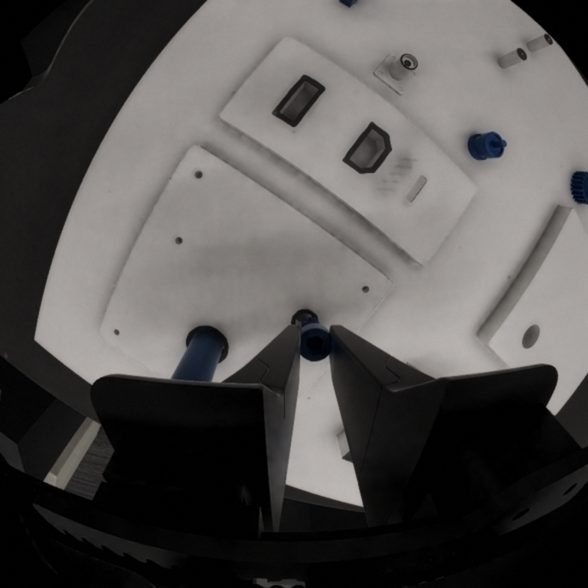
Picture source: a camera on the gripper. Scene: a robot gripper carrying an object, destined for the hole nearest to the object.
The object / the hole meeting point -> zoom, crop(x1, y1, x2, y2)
crop(250, 280, 350, 380)
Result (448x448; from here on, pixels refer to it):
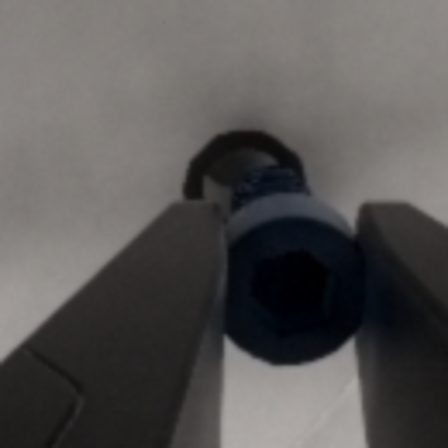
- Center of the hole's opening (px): [245, 188]
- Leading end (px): [271, 203]
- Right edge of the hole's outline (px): [287, 178]
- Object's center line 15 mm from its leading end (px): [280, 246]
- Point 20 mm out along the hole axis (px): [263, 277]
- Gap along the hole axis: 4.9 mm
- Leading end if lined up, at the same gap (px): [249, 208]
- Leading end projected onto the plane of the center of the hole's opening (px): [266, 184]

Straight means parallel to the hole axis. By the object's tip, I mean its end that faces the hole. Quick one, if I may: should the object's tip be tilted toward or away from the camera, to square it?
Toward

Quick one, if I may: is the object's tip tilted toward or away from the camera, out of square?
Away
